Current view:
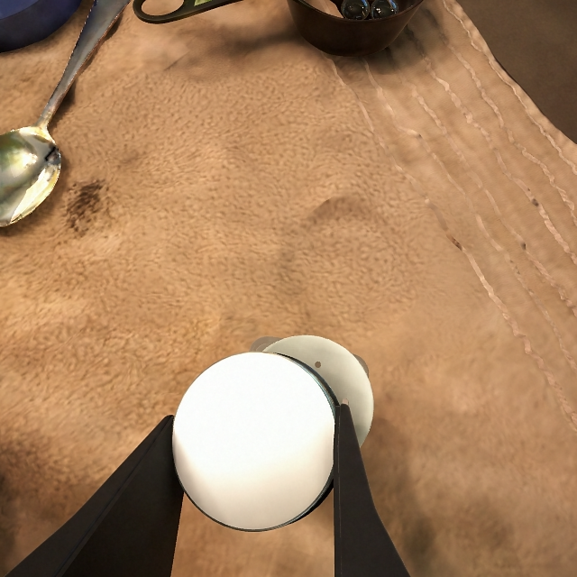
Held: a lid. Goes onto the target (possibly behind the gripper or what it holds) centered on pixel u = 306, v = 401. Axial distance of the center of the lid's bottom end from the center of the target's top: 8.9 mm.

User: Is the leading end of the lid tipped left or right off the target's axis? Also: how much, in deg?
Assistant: 13.4 degrees right

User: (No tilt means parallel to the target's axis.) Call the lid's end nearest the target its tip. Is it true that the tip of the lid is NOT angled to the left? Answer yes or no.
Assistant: yes

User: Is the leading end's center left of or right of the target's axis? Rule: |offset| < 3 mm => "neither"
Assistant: left

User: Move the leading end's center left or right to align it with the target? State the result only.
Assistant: right

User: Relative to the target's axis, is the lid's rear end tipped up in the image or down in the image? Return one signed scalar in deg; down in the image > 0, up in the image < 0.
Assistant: 1.8

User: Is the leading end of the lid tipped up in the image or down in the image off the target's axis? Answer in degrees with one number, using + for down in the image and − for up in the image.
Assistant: -1.8

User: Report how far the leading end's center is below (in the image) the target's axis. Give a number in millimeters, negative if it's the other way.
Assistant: 10
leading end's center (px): [261, 436]
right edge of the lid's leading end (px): [346, 437]
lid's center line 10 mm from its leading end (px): [252, 437]
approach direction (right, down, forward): [-0.06, 0.29, 0.96]
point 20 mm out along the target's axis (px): [313, 395]
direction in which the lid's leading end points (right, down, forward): [0.18, 0.26, 0.95]
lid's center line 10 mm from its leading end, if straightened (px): [262, 436]
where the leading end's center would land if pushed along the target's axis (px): [261, 436]
